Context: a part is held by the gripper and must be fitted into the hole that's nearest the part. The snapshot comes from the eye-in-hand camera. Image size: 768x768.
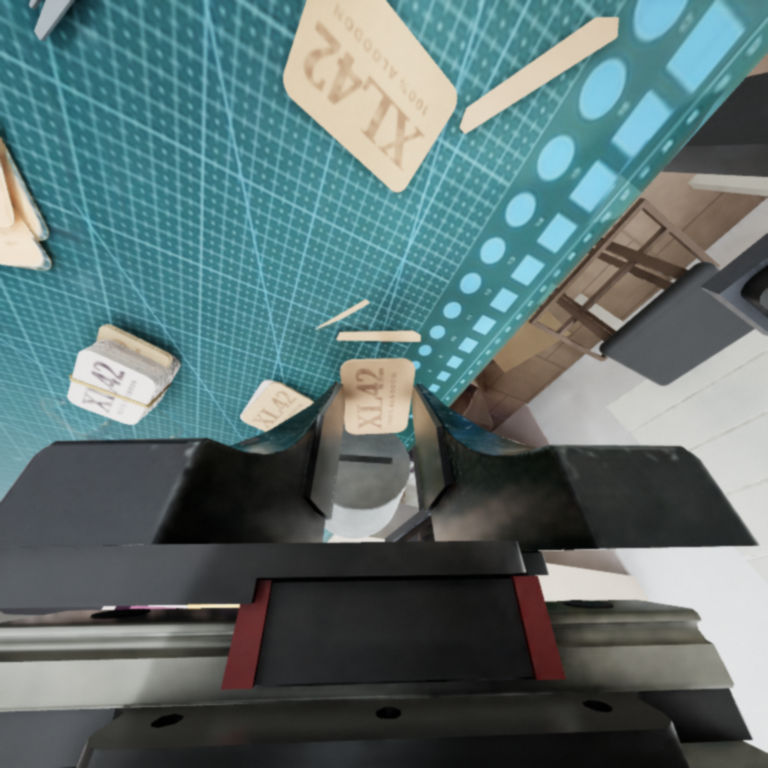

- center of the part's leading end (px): (376, 432)
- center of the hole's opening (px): (361, 458)
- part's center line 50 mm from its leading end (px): (378, 373)
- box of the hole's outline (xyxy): [327, 453, 392, 464]
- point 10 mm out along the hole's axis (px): (362, 450)
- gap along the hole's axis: 16.6 mm
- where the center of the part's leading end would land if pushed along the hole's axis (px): (373, 447)
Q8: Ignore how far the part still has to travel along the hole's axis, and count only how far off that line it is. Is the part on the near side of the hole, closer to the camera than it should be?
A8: No
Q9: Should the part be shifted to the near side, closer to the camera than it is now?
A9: Yes
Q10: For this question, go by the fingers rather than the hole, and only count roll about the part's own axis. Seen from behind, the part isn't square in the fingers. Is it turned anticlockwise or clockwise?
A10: anticlockwise
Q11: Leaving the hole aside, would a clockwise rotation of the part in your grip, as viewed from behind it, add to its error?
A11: No
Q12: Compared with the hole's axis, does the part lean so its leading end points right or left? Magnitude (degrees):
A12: right, 7°
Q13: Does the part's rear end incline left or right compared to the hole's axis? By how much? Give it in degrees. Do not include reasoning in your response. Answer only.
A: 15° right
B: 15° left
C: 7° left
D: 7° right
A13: C
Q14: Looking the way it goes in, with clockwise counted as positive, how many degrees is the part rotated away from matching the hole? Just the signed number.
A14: -3
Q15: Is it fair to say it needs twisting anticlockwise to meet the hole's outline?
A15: No
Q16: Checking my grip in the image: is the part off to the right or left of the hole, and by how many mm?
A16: Right, 6.5 mm
